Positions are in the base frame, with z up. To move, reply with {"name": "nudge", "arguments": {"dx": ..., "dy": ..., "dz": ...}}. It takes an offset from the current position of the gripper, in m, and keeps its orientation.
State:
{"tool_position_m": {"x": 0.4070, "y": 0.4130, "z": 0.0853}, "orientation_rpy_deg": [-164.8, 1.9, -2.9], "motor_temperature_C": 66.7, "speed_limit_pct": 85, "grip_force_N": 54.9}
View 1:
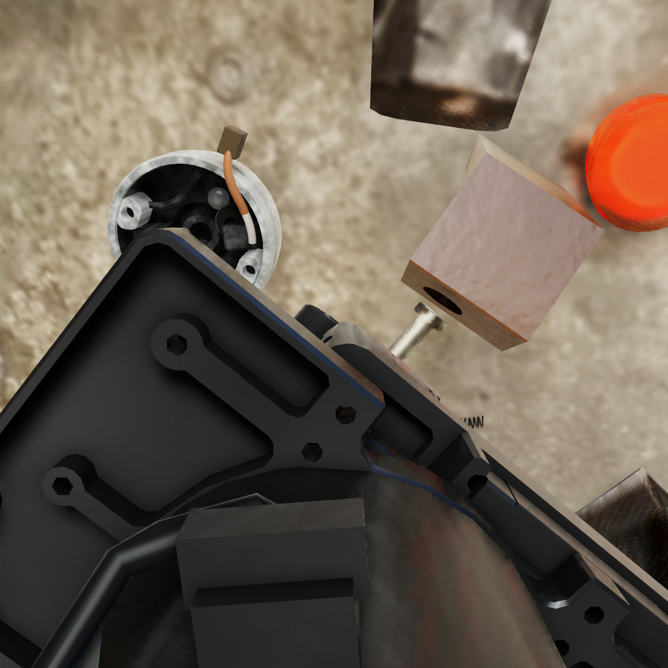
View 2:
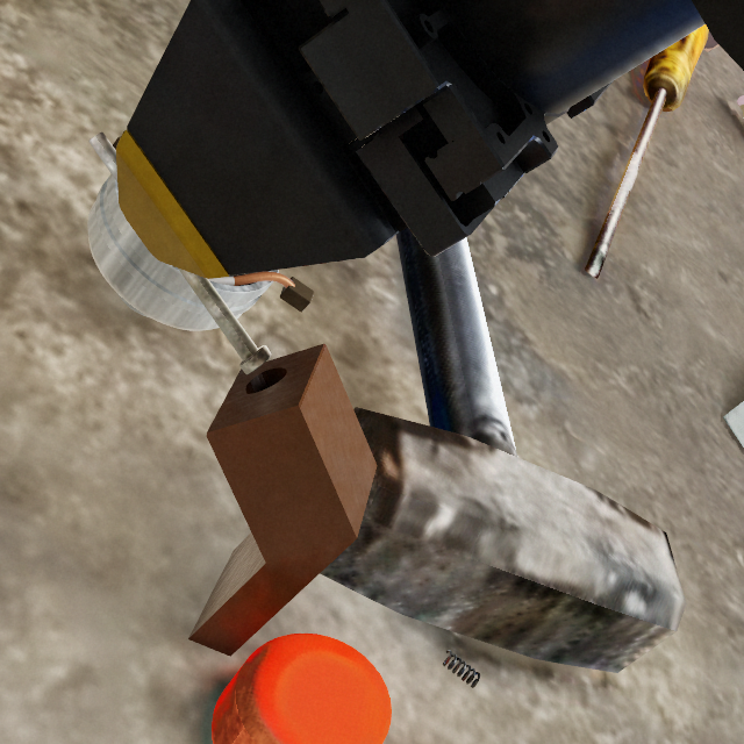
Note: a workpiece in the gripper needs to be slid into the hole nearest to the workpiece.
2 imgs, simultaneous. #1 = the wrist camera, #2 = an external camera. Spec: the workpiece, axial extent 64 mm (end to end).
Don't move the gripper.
{"name": "nudge", "arguments": {"dx": 0.0000, "dy": 0.0000, "dz": 0.0000}}
